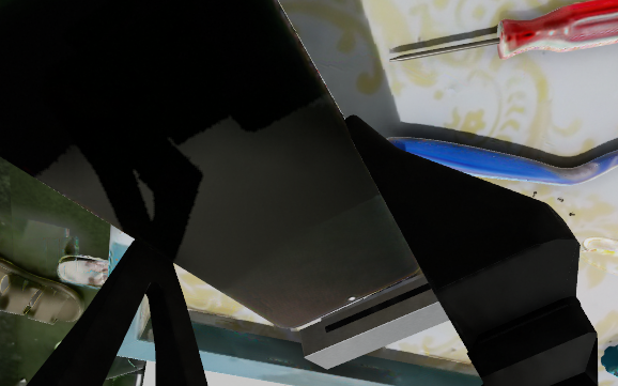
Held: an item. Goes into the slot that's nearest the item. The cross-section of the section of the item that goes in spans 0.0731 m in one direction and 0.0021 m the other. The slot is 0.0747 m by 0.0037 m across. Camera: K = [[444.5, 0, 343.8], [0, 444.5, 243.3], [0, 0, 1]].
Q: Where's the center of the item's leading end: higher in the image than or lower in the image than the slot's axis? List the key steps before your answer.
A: Leading end at (355, 300), slot at (388, 303)
Gap along the axis ≈ 31.5 mm
Pushed straight in, it lands at (378, 321)
Its miss has a component of 16.3 px down in the image
Scale that way ≈ 1.83 px/mm
Offset = 16.3 / 1.83 = 8.9 mm
Answer: lower
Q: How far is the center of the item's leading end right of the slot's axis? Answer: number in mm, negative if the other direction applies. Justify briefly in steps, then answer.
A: Leading end at (355, 300), slot at (388, 303)
Gap along the axis ≈ 31.5 mm
Pushed straight in, it lands at (378, 321)
Its miss has a component of 11.0 px left
Scale that way ≈ 1.85 px/mm
Offset = 11.0 / 1.85 = 5.9 mm
Answer: -5.9
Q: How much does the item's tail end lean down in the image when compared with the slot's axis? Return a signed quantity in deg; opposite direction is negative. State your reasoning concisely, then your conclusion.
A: Leading end at (355, 300)
50 mm back along its center line: (304, 251)
If it were straight, that would be at (304, 254)
The difference has a component of 2.7 px up in the image
At about 2.4 px/mm, that's 2.7 / 2.4 = 1.1 mm
Its tail end leans asin(1.1 / 50) = 1° that way, so its leading end points down in the image
Answer: -1
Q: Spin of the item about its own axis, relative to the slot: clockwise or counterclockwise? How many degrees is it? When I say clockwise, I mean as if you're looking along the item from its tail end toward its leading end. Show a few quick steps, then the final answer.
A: Across its leading end, its midline runs from (297, 327) to (416, 272)
Matched to the slot, that would run from (296, 325) to (417, 273)
So it's rolled about 2° counterclockwise
Answer: counterclockwise, 2°
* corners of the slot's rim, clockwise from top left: (324, 326), (454, 271), (457, 278), (326, 333)
